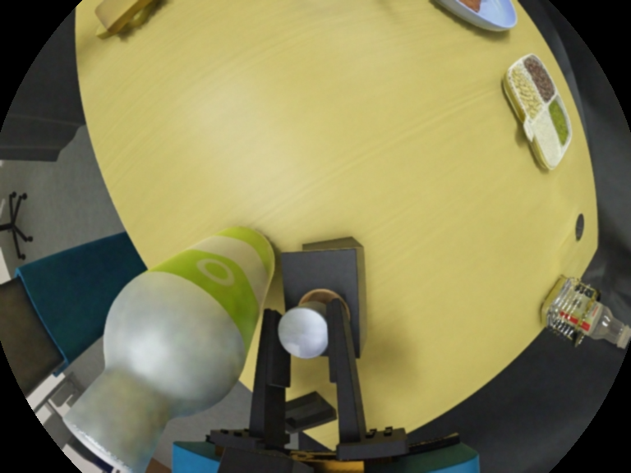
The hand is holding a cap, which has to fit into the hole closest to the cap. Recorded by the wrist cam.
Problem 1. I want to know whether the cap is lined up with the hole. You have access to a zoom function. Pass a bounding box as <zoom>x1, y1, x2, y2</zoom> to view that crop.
<zoom>270, 260, 370, 360</zoom>
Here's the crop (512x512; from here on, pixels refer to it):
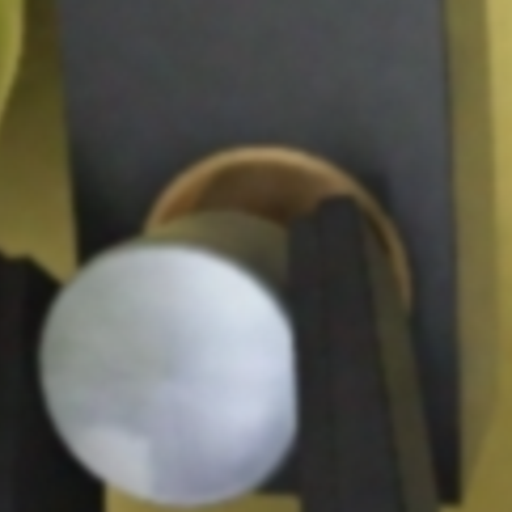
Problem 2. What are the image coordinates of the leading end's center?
[225, 329]
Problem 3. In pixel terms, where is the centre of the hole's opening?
[269, 285]
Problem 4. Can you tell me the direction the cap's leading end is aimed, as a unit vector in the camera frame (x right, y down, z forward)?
[0.25, 0.13, 0.96]
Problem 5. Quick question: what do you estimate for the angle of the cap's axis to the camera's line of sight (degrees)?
20
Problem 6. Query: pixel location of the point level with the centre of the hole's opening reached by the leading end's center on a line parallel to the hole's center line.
[255, 300]
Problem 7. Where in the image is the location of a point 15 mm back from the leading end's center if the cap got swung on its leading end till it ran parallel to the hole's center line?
[176, 374]
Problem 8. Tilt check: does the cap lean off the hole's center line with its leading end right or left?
left
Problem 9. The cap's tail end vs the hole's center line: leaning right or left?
right
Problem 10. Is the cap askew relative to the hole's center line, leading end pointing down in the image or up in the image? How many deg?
6° down
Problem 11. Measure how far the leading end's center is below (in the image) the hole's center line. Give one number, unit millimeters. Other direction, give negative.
2.2
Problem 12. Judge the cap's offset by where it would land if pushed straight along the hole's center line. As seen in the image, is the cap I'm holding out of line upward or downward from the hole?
downward
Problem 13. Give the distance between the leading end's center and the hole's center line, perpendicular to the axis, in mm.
2.8
